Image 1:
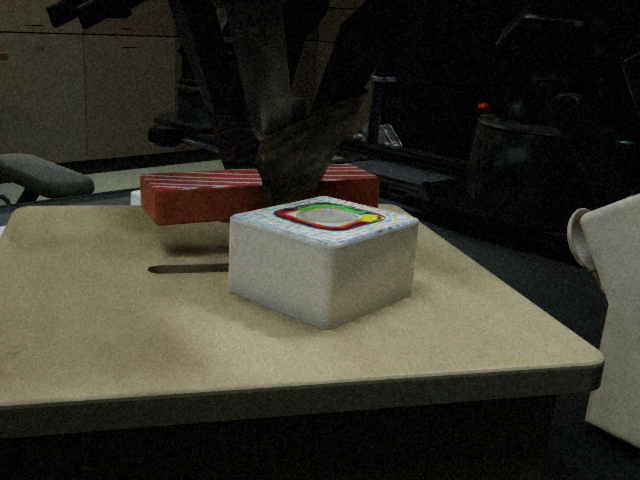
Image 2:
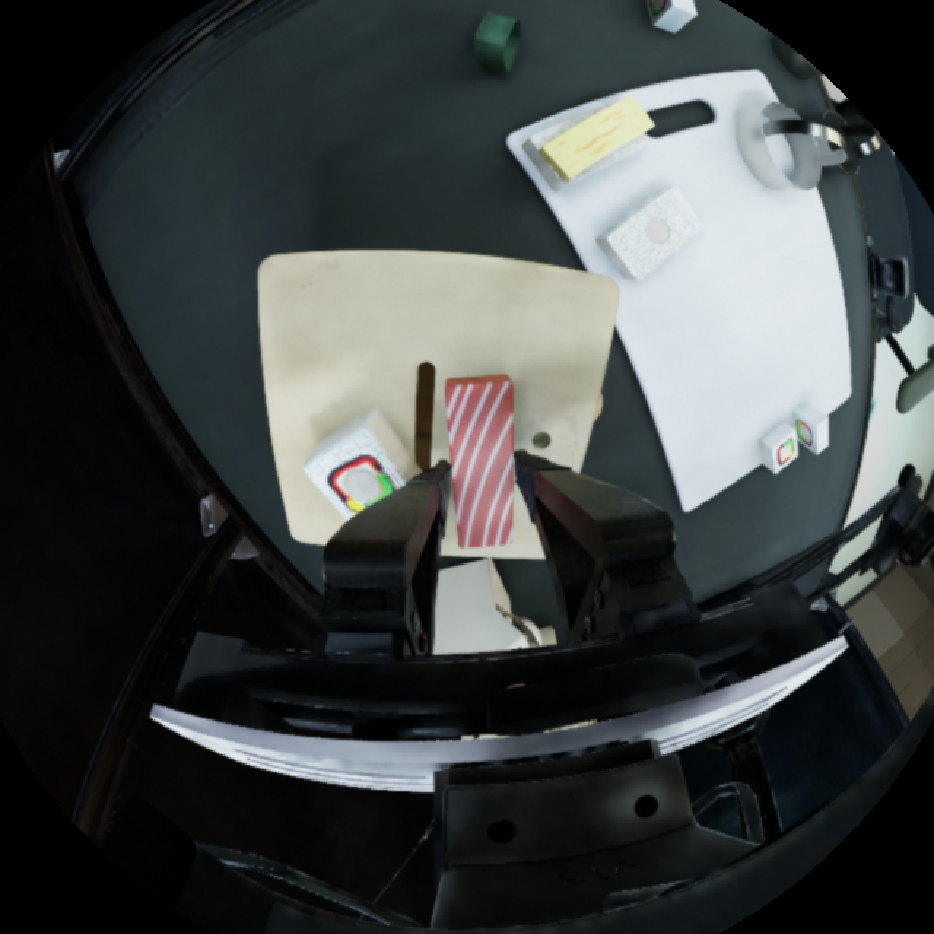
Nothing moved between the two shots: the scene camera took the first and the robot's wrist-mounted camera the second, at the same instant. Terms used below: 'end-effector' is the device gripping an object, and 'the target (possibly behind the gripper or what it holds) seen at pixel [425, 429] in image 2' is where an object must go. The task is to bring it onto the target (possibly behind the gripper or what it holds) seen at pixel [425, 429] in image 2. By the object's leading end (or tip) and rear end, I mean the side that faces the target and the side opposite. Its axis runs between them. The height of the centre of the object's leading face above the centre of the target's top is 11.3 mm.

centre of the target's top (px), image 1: [250, 265]
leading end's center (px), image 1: [261, 208]
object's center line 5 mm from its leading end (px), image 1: [262, 193]
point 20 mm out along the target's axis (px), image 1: [252, 201]
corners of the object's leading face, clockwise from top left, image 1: [140, 207], [348, 193], [379, 209], [156, 227]
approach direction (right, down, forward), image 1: [-0.06, 0.96, 0.29]
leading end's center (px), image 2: [481, 462]
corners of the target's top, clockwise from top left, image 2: [256, 256], [625, 280], [554, 561], [291, 542]
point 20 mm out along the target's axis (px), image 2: [421, 451]
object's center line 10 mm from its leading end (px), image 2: [482, 474]
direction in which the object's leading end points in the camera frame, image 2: [-0.03, -0.48, 0.87]
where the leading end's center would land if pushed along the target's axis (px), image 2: [479, 449]
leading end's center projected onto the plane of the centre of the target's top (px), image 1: [260, 241]
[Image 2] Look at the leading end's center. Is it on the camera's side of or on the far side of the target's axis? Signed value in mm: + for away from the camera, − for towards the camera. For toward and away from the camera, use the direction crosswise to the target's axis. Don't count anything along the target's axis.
+9.0
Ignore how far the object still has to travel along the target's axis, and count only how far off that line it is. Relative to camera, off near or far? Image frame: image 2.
Far
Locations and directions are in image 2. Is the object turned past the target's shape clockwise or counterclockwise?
counterclockwise
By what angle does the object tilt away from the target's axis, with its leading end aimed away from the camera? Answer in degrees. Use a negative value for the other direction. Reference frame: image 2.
+1
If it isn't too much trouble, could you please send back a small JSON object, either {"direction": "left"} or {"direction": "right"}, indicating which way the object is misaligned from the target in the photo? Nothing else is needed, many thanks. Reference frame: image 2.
{"direction": "right"}
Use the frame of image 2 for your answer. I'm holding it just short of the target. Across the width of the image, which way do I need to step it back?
To the left.
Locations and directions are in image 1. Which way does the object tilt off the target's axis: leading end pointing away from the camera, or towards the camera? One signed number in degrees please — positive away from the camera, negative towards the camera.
0
